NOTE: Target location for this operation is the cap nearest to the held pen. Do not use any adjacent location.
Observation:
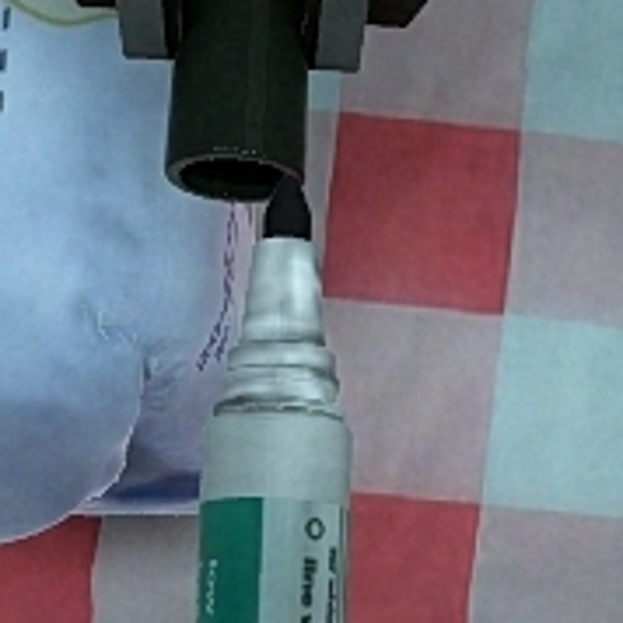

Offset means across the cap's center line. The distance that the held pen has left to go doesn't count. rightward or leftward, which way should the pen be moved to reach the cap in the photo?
leftward

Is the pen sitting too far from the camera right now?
No
